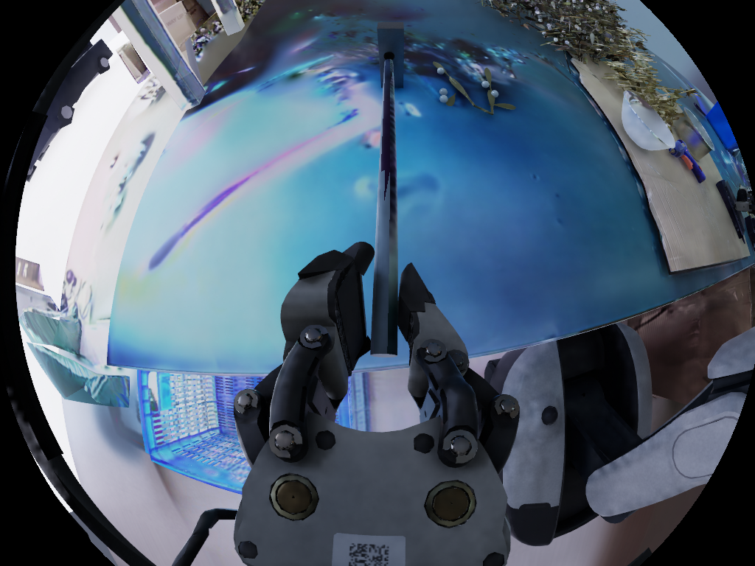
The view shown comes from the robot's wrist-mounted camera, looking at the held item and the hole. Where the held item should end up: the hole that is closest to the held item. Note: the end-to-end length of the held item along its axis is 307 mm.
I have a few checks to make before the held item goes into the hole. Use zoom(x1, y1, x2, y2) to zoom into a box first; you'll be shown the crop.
zoom(330, 0, 430, 100)
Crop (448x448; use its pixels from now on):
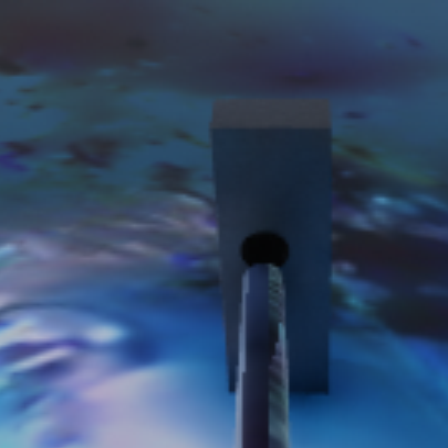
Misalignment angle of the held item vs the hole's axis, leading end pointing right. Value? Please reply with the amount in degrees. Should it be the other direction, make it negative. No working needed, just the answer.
-1
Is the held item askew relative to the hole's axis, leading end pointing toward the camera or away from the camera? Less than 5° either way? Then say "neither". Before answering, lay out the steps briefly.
If it were straight, the held item would be seen about 29° from end-on
It's seen about 19° from end-on
Its back end leans 29 - 19 = 10° toward the camera, so its leading end points away from the camera
Answer: away
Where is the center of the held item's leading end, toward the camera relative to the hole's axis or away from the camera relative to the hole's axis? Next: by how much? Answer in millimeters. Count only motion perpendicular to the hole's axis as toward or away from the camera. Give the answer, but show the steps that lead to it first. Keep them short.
Leading end at [263, 280], hole at [264, 251]
Gap along the axis ≈ 3.6 mm
Pushed straight in, it lands at [263, 274]
Its miss has a component of 23.1 px away from the camera
Scale that way ≈ 3.05 px/mm
Offset = 23.1 / 3.05 = 7.6 mm
Answer: away, 7.6 mm
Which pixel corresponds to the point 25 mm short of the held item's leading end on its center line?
[263, 311]
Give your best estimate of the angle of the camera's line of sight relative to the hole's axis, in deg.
28°
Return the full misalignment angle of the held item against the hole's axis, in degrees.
10°
